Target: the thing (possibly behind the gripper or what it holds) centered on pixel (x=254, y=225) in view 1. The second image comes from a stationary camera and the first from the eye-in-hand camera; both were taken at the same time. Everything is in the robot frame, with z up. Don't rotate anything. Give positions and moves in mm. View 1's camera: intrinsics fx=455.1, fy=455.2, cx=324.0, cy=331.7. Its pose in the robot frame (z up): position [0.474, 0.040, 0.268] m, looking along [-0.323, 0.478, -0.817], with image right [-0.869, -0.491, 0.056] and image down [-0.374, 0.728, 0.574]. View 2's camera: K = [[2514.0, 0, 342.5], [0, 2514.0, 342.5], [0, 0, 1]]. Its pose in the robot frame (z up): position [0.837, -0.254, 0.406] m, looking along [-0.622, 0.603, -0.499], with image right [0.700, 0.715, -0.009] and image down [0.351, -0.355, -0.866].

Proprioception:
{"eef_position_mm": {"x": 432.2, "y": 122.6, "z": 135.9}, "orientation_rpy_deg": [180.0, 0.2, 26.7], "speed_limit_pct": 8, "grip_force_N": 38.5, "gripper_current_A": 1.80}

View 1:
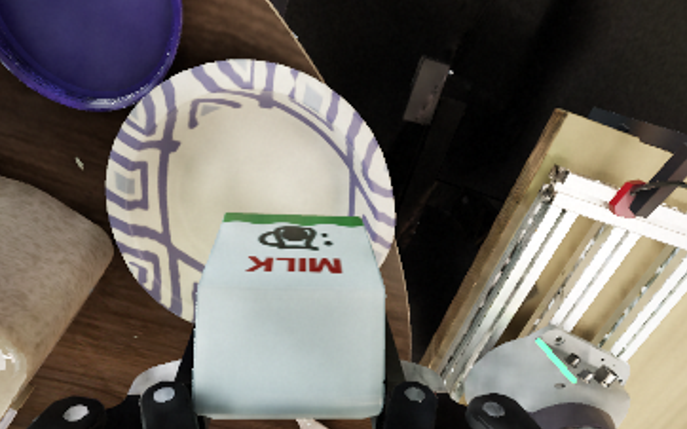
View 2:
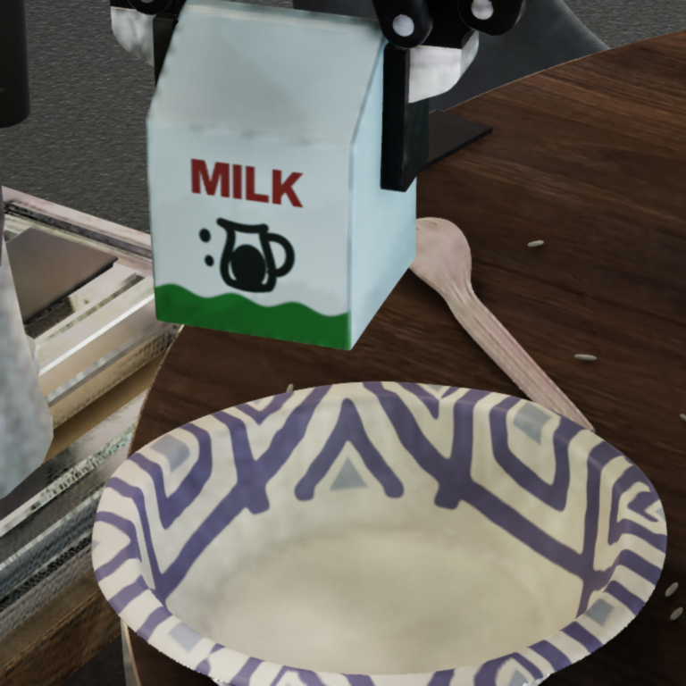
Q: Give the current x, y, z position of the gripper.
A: {"x": 432.2, "y": 122.6, "z": 135.9}
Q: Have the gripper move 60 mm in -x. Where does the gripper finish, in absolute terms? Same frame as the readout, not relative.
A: {"x": 372.2, "y": 122.6, "z": 135.9}
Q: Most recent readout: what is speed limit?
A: 8%
